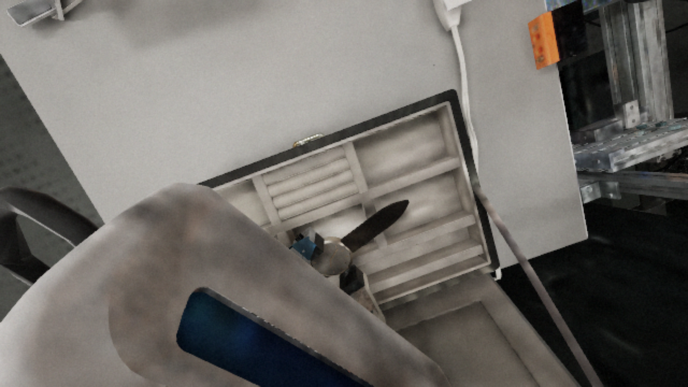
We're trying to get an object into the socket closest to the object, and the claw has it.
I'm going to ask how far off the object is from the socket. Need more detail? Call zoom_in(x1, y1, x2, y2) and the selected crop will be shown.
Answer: zoom_in(240, 180, 430, 370)
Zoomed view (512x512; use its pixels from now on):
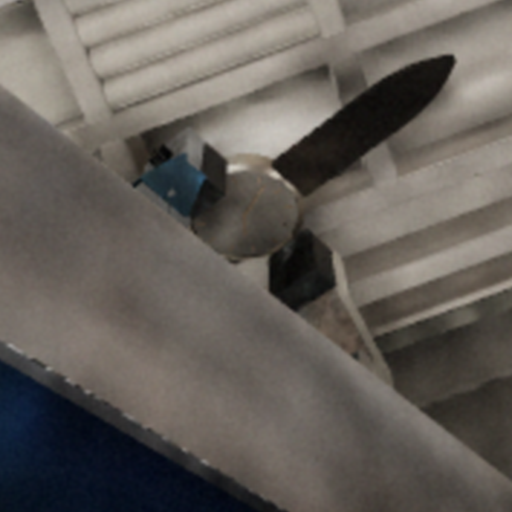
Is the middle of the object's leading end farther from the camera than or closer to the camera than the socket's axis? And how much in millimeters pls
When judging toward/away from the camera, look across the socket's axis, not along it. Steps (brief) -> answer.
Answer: Leading end at [244, 197], socket at [251, 164]
Gap along the axis ≈ 11.1 mm
Pushed straight in, it lands at [245, 182]
Its miss has a component of 18.3 px farther from the camera
Scale that way ≈ 3.0 px/mm
Offset = 18.3 / 3.0 = 6.1 mm
Final answer: 6.1 mm farther
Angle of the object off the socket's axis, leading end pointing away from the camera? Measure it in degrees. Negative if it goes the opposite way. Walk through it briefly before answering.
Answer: Leading end at [244, 197]
10 mm back along its center line: [244, 221]
If it were straight, that would be at [244, 213]
The difference has a component of 8.4 px farther from the camera
At about 3.32 px/mm, that's 8.4 / 3.32 = 2.5 mm
Its rear end leans asin(2.5 / 10) = 14° that way, so its leading end points closer to the camera
Final answer: -14
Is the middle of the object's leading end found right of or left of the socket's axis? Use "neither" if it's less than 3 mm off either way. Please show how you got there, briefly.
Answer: Leading end at [244, 197], socket at [251, 164]
Gap along the axis ≈ 11.1 mm
Pushed straight in, it lands at [245, 182]
Its miss has a component of 6.7 px left
Scale that way ≈ 3.17 px/mm
Offset = 6.7 / 3.17 = 2.1 mm
Final answer: neither
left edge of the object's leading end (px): [187, 198]
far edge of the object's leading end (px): [244, 241]
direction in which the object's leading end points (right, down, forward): [-0.05, -0.41, 0.91]
